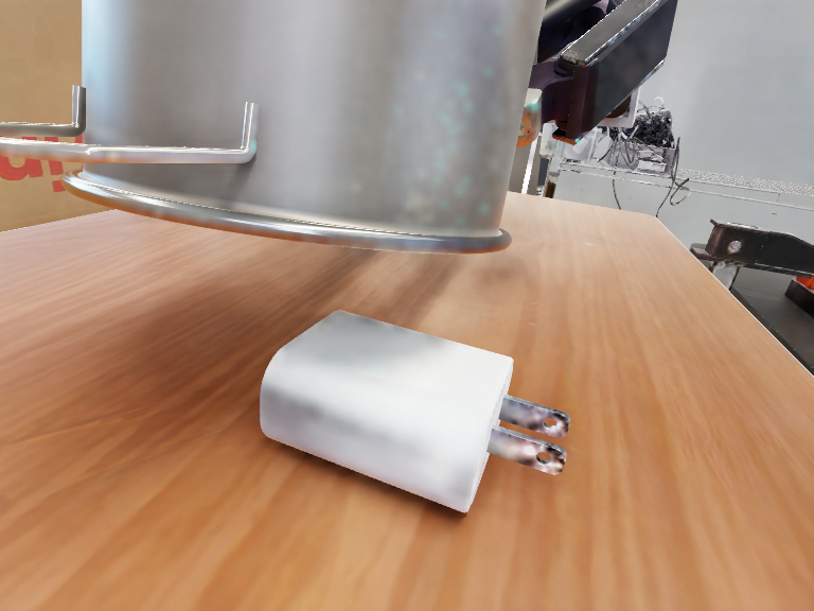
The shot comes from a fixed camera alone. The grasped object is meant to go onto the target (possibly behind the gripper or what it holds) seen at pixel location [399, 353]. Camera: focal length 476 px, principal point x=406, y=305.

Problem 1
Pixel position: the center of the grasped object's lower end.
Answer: x=311, y=212
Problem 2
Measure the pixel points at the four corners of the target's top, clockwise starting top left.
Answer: x=269, y=351, x=338, y=305, x=516, y=354, x=489, y=423
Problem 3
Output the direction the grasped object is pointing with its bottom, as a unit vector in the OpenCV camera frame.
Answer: [-0.15, 0.96, 0.25]
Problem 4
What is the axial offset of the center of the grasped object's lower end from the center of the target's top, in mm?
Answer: 24.5 mm
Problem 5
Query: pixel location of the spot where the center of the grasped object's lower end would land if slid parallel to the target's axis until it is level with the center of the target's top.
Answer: x=307, y=305
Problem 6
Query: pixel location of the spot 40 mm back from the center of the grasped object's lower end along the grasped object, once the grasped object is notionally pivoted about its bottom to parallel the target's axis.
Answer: x=318, y=23
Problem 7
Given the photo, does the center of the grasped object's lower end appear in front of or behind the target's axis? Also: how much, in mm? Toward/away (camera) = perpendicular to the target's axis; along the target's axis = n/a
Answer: behind, 22.3 mm
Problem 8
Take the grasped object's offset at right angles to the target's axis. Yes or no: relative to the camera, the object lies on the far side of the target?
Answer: Yes
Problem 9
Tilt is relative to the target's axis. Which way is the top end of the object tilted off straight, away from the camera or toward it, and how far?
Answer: Away from the camera, 8.1 degrees
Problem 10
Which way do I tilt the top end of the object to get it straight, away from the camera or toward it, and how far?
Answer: Toward the camera, 8.1 degrees
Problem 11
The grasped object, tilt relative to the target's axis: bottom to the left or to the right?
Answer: left
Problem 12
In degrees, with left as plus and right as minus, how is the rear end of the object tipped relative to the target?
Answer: -2.8°
